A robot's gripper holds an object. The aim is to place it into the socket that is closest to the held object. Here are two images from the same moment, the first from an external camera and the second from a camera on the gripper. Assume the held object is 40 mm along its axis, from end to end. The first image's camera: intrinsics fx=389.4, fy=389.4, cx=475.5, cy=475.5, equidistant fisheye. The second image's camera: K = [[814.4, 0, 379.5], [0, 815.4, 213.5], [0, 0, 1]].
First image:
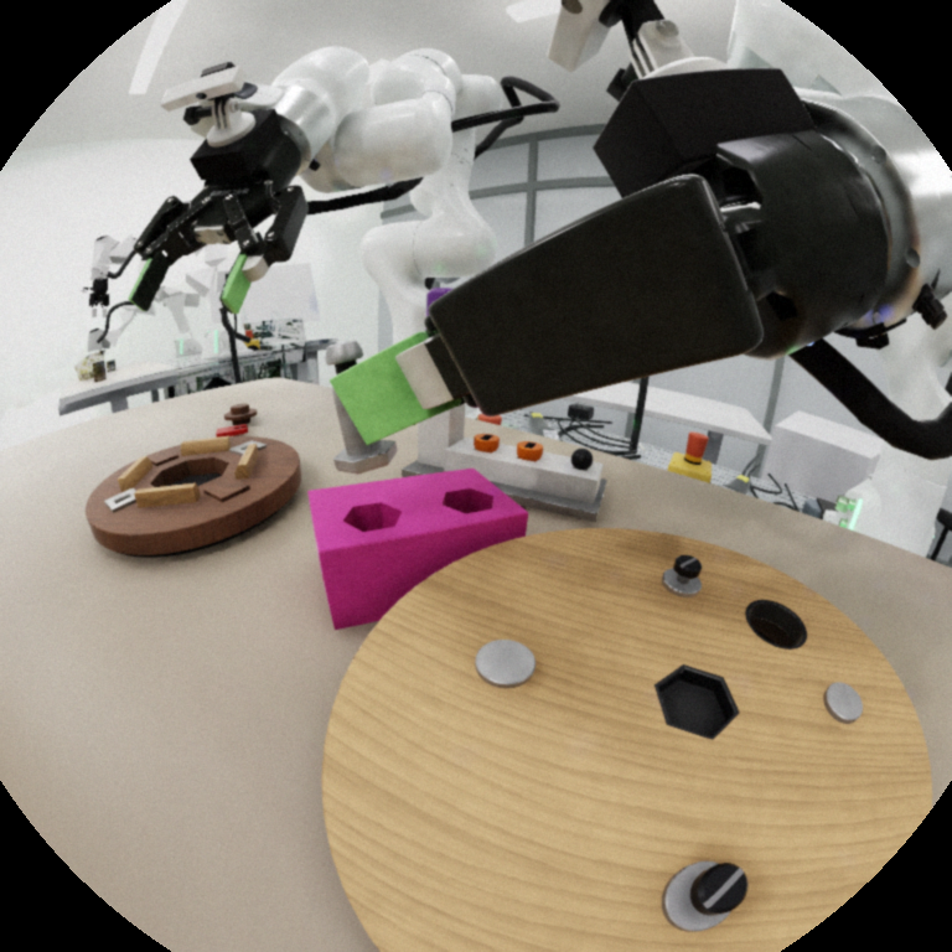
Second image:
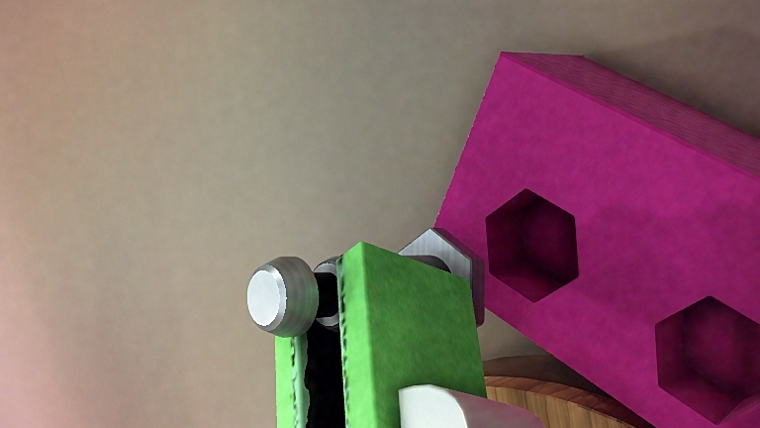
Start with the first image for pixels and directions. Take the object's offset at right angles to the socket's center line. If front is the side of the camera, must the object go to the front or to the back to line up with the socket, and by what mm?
To the back, 5.7 mm.
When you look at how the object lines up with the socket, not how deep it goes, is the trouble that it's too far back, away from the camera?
No
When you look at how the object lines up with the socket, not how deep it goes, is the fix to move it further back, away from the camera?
Yes
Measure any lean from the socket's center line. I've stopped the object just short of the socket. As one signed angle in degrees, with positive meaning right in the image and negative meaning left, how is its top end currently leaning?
-11°
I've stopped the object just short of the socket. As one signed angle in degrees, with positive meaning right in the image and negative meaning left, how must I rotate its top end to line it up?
11°
